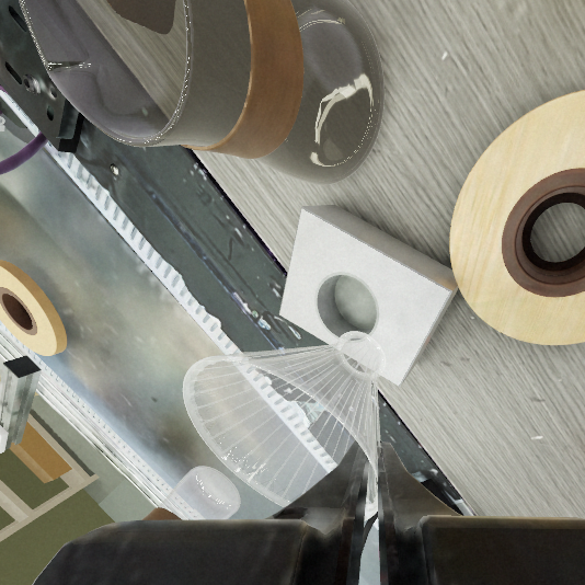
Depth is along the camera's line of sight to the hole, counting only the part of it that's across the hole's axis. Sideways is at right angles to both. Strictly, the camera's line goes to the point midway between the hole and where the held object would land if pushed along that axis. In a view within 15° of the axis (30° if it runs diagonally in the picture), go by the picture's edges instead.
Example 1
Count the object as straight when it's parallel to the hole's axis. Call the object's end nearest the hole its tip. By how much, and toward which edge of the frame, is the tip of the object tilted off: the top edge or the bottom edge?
5.5° toward the top edge

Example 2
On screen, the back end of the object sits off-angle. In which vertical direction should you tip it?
Up

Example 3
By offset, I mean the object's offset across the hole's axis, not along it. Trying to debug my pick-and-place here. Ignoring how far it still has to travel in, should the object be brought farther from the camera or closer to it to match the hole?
Farther

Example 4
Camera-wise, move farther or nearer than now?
Farther

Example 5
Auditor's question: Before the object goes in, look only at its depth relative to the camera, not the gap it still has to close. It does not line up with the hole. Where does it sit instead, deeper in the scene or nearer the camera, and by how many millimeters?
Nearer the camera, 9.6 mm

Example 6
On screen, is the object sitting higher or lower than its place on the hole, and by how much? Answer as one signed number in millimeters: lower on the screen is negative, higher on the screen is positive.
-29.2 mm

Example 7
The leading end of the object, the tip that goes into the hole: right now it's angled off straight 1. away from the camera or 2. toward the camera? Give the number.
2

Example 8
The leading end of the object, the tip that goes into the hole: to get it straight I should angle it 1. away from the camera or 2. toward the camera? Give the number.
1

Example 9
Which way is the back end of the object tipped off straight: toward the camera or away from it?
The back end is tipped away from the camera.
